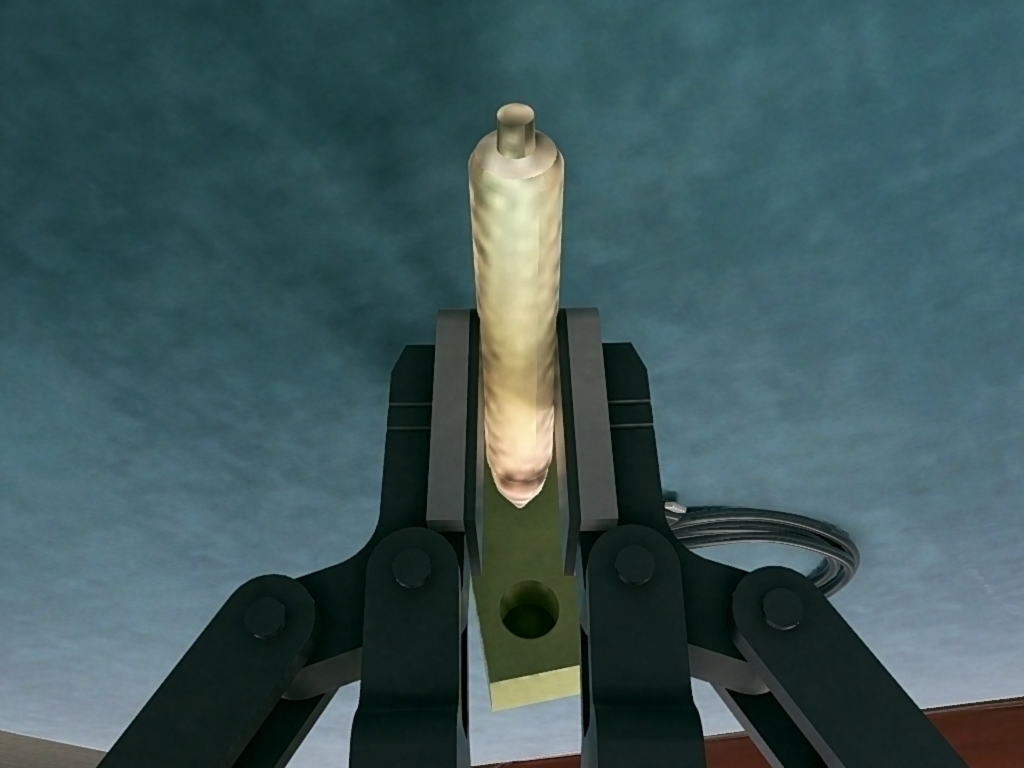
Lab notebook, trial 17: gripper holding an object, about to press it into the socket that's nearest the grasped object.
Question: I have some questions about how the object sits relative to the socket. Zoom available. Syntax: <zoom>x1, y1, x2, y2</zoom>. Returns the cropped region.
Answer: <zoom>340, 360, 700, 720</zoom>
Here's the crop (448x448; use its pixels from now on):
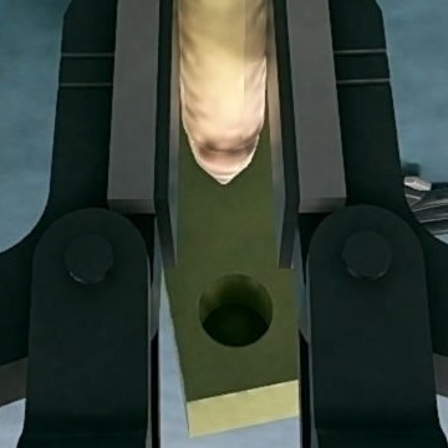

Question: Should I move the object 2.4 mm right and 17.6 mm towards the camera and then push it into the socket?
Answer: Not yet. Swing the object's tail end 5° towards the camera, pivoting on its leading end. Then make that move, and guide it straight in.
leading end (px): (223, 179)
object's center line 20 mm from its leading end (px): (223, 114)
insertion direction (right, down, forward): [0.00, 0.53, 0.85]
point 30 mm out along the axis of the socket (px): (238, 243)
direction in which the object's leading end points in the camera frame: [0.01, 0.60, 0.80]
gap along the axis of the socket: 13.7 mm
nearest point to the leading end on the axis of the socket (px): (236, 281)
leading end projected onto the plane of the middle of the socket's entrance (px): (223, 212)
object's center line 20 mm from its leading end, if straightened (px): (224, 124)
